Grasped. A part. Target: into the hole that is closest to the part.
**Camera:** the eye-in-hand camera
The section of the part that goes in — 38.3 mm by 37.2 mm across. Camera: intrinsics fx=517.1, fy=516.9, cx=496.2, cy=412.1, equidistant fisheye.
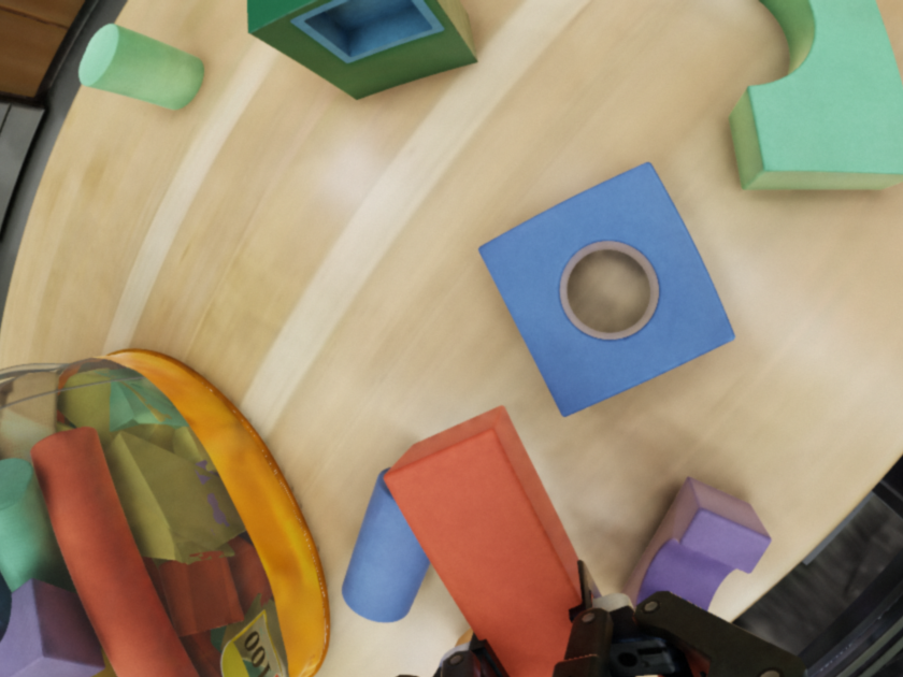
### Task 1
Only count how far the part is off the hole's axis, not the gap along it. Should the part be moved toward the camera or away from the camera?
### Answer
away from the camera

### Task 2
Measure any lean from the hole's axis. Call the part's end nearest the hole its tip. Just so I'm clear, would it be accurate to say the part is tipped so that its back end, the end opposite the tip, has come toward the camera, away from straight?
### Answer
Yes

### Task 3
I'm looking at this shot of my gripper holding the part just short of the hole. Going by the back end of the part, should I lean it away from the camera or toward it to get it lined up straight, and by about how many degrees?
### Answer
Away from the camera, 4°

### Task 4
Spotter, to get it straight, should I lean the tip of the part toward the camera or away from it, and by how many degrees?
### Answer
Toward the camera, 4°

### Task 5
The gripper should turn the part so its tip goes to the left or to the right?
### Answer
So the tip goes to the right.

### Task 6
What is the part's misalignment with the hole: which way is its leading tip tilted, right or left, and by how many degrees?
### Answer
Left, 15 degrees

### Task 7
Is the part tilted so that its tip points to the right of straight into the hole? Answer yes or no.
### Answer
no

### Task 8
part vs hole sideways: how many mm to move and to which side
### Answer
1.7 mm, left

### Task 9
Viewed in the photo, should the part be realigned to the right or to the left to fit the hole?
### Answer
Left

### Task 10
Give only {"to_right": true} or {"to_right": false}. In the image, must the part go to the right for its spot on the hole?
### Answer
{"to_right": false}
